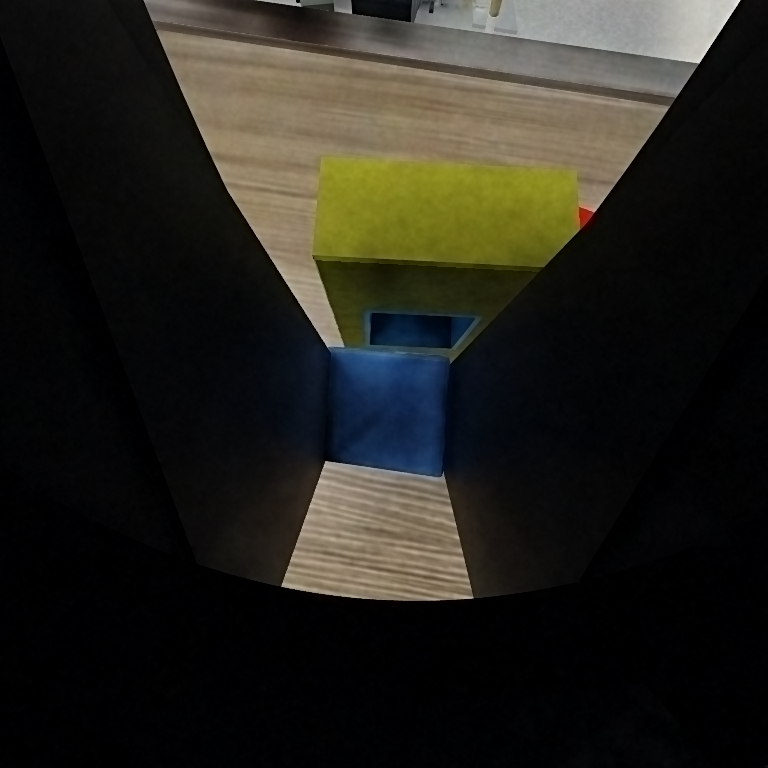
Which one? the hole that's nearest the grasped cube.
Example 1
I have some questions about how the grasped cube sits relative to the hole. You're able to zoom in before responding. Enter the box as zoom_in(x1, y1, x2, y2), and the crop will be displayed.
zoom_in(190, 150, 590, 550)
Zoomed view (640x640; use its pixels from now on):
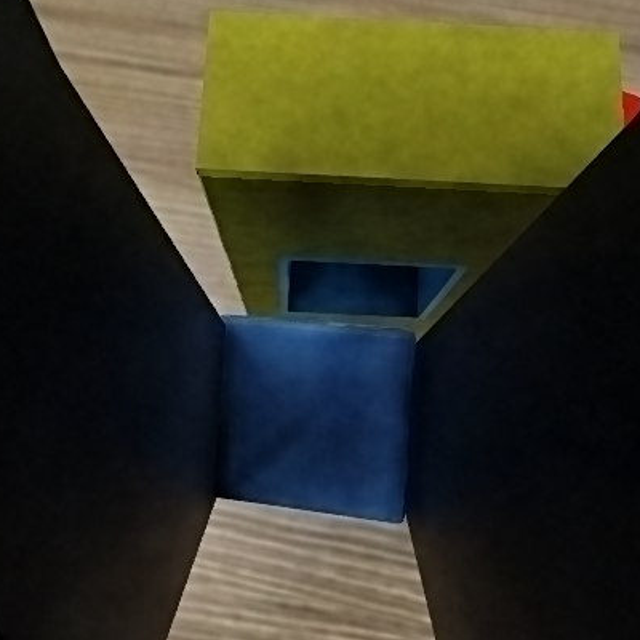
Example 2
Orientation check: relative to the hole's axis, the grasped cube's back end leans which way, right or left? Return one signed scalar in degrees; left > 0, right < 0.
2
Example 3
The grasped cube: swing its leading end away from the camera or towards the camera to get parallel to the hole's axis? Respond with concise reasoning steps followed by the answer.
If it were straight, the grasped cube would be seen about 74° from end-on
It's seen about 90° from end-on
Its back end leans 90 - 74 = 16° away from the camera, so its leading end points towards the camera
So: away
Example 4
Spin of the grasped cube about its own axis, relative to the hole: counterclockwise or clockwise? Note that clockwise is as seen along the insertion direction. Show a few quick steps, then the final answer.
Across its leading end, its midline runs from (240, 315) to (413, 328)
Matched to the hole, that would run from (238, 315) to (412, 328)
So it's rolled about 8° counterclockwise
So: counterclockwise
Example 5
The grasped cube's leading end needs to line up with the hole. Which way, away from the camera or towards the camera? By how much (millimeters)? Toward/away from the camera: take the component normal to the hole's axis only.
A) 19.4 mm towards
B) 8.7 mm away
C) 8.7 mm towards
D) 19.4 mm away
D
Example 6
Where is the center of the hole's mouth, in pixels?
(361, 293)
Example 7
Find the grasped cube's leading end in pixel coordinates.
(325, 321)
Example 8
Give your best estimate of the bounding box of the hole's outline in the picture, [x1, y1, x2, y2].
[283, 259, 457, 318]
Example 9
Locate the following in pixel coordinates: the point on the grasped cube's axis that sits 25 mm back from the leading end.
(314, 465)
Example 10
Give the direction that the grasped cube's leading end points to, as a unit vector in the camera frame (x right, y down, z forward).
[0.07, -0.99, -0.10]
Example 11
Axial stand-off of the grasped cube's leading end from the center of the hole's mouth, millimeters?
12.0 mm
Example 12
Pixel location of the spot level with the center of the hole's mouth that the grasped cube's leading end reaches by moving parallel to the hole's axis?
(328, 255)
